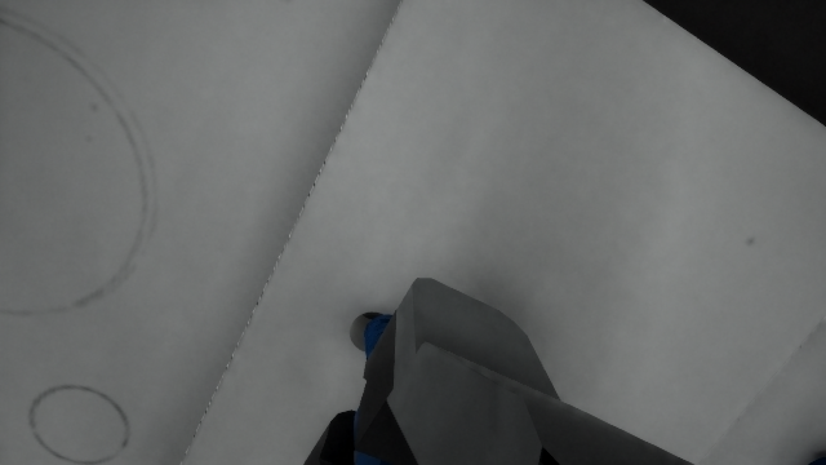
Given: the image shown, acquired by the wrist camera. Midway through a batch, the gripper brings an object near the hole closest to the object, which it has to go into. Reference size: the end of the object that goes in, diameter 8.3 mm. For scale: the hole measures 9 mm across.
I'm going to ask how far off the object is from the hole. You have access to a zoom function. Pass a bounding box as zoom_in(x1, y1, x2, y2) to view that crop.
zoom_in(300, 270, 430, 400)
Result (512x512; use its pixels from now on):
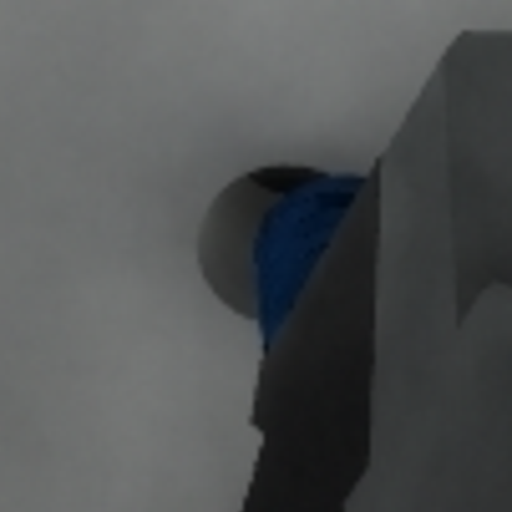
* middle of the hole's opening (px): (286, 248)
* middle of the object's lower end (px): (336, 239)
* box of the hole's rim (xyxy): [199, 168, 373, 326]
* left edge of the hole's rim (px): (198, 241)
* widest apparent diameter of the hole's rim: 176 px
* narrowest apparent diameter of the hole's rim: 157 px
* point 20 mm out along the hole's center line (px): (255, 510)
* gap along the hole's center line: 0.0024 m
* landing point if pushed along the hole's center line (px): (338, 216)
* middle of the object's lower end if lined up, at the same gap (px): (284, 272)

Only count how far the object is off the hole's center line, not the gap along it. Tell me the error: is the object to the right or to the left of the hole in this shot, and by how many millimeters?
To the right, 2.5 millimeters

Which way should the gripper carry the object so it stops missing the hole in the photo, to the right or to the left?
It should carry it to the left.

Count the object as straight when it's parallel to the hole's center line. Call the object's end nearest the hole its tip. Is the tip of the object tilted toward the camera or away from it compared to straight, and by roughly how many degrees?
Toward the camera, 7°

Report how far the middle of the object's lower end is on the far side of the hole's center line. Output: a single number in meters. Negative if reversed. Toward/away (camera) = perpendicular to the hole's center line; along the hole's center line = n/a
-0.0020

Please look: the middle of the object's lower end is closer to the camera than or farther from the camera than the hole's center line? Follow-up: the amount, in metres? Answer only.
closer, 0.0020 m
